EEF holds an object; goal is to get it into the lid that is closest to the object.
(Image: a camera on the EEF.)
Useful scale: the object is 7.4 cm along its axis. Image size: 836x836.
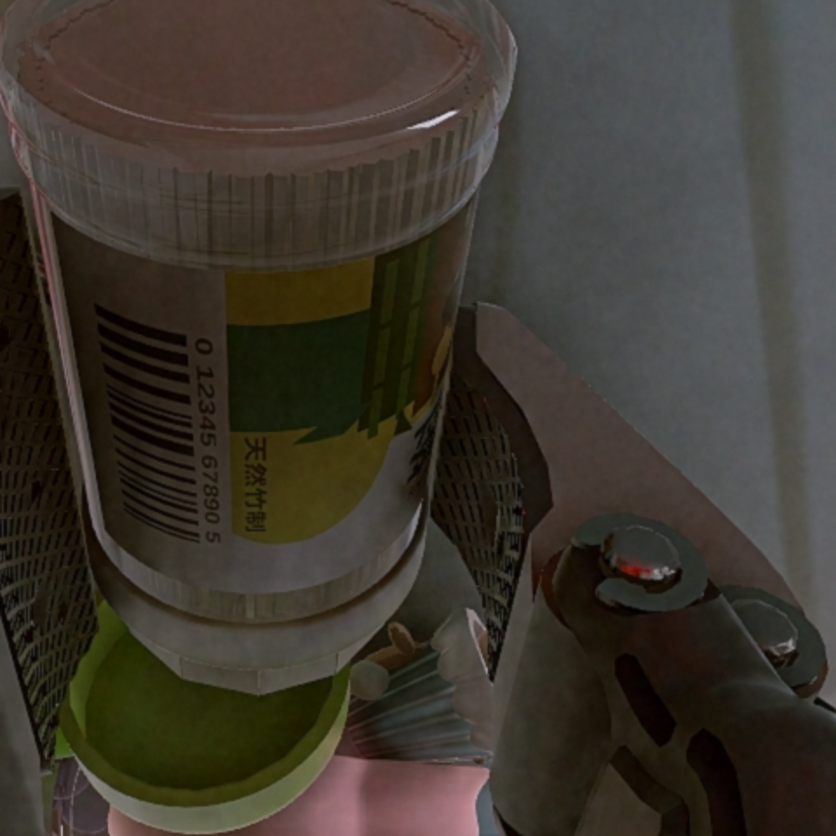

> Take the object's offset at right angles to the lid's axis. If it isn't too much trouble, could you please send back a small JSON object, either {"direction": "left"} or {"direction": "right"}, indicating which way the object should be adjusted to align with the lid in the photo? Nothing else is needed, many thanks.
{"direction": "left"}

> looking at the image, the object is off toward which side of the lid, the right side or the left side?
the right side

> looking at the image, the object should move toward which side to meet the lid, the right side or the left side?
the left side

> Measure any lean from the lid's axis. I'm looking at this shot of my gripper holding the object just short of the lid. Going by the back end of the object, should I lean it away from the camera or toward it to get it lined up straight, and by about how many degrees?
Away from the camera, 2°

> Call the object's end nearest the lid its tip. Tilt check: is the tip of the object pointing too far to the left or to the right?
left

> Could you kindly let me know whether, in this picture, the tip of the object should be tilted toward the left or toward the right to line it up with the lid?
The tip should be tilted toward the right.

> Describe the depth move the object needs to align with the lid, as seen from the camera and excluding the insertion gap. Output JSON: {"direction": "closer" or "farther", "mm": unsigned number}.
{"direction": "closer", "mm": 0.7}

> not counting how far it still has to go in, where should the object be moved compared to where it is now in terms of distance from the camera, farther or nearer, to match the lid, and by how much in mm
nearer, 0.7 mm
